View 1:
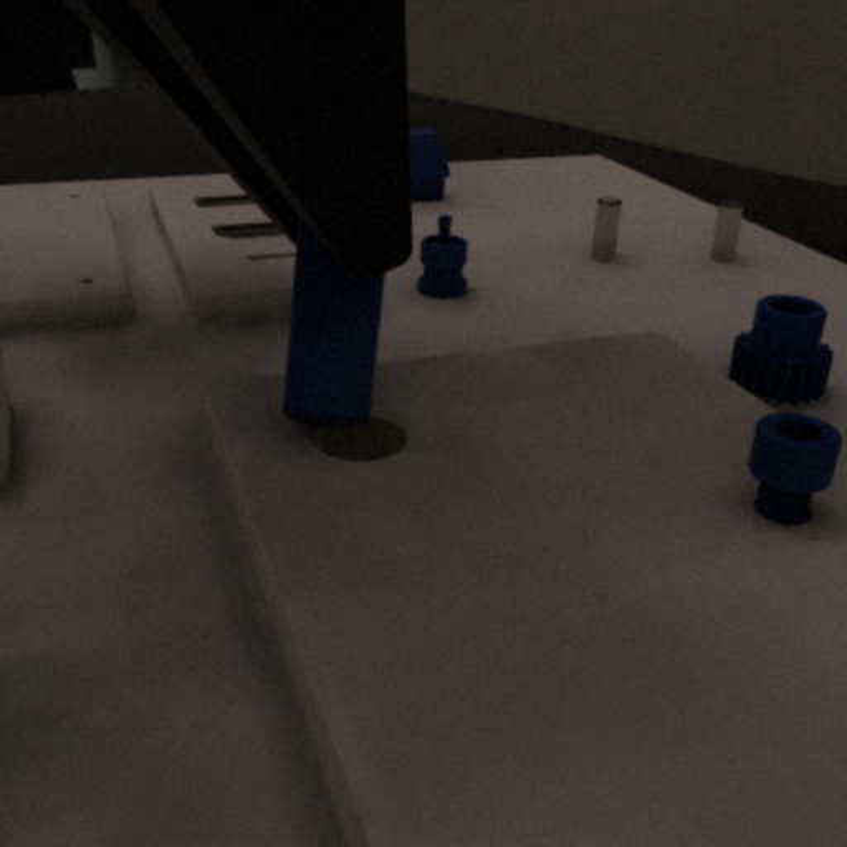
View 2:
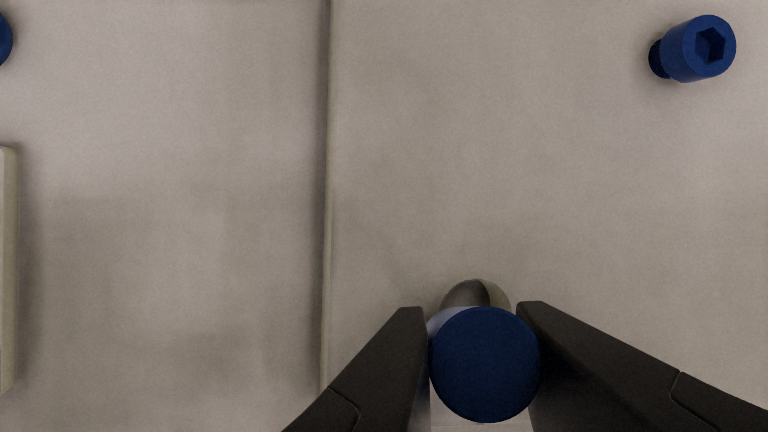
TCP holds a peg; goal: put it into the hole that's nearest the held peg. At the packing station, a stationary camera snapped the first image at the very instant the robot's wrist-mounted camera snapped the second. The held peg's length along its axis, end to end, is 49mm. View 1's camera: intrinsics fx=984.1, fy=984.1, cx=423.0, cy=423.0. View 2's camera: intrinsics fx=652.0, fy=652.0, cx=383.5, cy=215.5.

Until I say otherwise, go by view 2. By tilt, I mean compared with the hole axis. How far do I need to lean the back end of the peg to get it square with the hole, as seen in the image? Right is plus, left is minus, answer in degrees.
13°
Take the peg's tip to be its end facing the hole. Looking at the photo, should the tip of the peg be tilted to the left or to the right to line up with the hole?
To the left.
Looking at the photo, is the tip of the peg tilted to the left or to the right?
To the right.
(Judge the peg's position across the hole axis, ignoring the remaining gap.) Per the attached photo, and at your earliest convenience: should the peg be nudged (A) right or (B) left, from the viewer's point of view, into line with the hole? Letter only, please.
A
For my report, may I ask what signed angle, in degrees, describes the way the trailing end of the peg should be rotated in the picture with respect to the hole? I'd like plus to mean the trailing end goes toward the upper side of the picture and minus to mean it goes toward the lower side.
-10°
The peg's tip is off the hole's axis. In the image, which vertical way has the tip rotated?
Down
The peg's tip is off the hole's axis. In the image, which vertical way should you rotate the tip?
Up
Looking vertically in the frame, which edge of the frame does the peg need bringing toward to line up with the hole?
The top edge
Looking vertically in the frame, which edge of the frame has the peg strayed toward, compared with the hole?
The bottom edge
